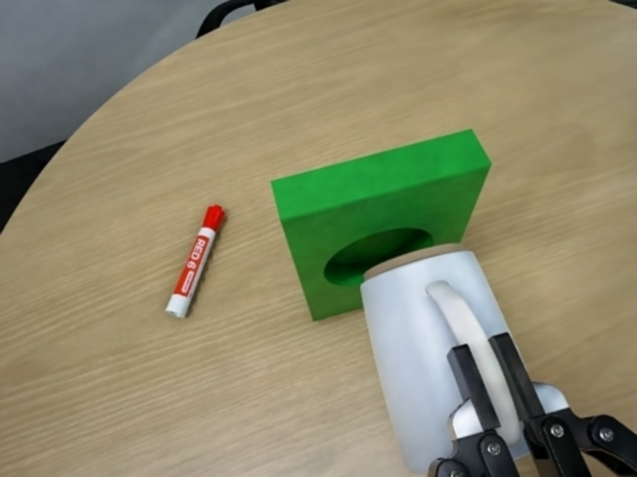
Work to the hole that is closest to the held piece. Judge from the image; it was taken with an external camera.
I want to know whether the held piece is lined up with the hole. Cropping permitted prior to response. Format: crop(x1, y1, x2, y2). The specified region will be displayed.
crop(220, 100, 580, 460)
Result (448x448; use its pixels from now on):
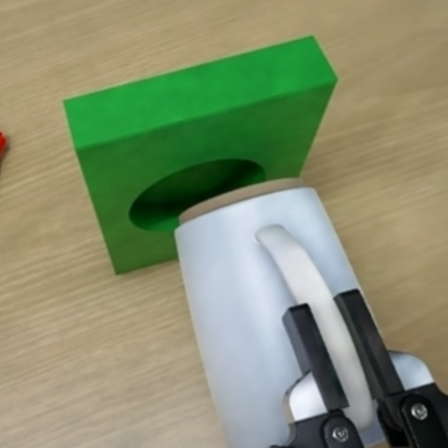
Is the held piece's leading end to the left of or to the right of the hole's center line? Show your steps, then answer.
Leading end at (239, 199), hole at (197, 198)
Gap along the axis ≈ 13.4 mm
Pushed straight in, it lands at (230, 179)
Its miss has a component of 38.0 px to the right
Scale that way ≈ 1.75 px/mm
Offset = 38.0 / 1.75 = 21.7 mm
Final answer: right
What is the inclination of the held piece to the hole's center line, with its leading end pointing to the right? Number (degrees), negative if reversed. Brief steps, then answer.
Leading end at (239, 199)
50 mm back along its center line: (268, 288)
If it were straight, that would be at (272, 283)
The difference has a component of 4.9 px to the left
At about 1.94 px/mm, that's 4.9 / 1.94 = 2.5 mm
Its back end leans asin(2.5 / 50) = 3° that way, so its leading end points to the right
Final answer: 3
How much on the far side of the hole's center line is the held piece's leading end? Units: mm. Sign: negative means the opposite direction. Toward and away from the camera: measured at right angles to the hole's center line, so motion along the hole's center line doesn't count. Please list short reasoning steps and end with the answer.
Leading end at (239, 199), hole at (197, 198)
Gap along the axis ≈ 13.4 mm
Pushed straight in, it lands at (230, 179)
Its miss has a component of 6.6 px nearer to the camera
Scale that way ≈ 0.72 px/mm
Offset = 6.6 / 0.72 = 9.2 mm
Final answer: -9.2
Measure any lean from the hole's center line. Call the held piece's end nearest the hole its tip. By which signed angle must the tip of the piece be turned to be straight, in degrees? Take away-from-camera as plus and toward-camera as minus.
+14°
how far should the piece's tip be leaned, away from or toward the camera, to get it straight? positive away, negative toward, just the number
+14°
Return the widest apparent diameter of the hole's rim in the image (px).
143 px
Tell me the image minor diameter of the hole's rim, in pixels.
59 px
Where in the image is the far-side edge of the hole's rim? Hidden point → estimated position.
(208, 222)
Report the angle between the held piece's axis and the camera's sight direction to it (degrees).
81 degrees
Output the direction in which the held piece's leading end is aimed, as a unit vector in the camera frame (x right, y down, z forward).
[-0.26, -0.93, 0.26]
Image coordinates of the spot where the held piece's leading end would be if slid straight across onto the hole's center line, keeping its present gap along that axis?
(204, 218)
